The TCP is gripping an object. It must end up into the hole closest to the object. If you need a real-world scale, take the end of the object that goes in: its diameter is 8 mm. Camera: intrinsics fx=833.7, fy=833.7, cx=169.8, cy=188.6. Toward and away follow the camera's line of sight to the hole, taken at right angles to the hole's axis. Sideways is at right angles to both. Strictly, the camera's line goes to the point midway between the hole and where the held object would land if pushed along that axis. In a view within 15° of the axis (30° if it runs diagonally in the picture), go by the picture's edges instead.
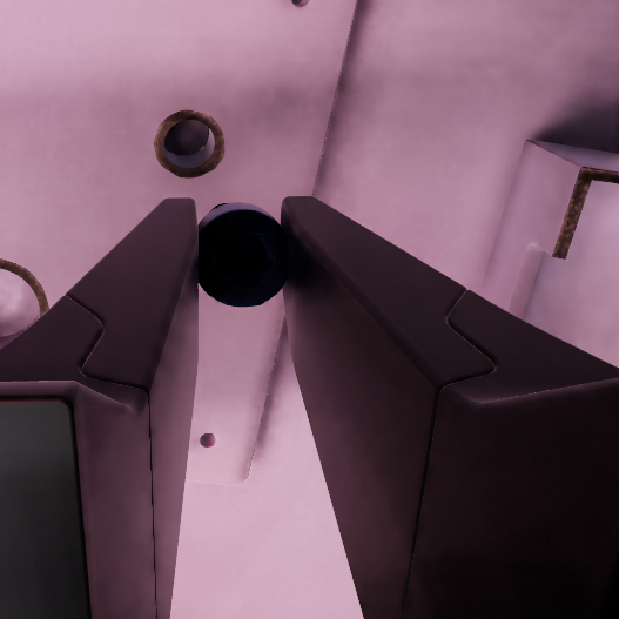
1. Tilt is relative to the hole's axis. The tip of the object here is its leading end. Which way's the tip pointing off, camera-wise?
Away from the camera.
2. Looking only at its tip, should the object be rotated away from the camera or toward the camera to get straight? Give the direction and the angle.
Toward the camera, 12.8°
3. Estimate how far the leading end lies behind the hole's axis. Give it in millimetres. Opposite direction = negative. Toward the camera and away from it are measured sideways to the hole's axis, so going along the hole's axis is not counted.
+8.5
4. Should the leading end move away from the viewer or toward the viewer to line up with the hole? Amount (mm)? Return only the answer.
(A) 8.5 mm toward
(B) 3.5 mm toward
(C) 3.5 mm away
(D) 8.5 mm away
A
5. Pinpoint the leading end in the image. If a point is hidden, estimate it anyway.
(228, 227)
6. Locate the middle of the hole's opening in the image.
(189, 144)
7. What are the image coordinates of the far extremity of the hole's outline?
(199, 167)
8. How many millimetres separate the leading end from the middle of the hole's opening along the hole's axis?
23.6 mm
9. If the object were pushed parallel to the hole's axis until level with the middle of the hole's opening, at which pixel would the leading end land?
(209, 184)
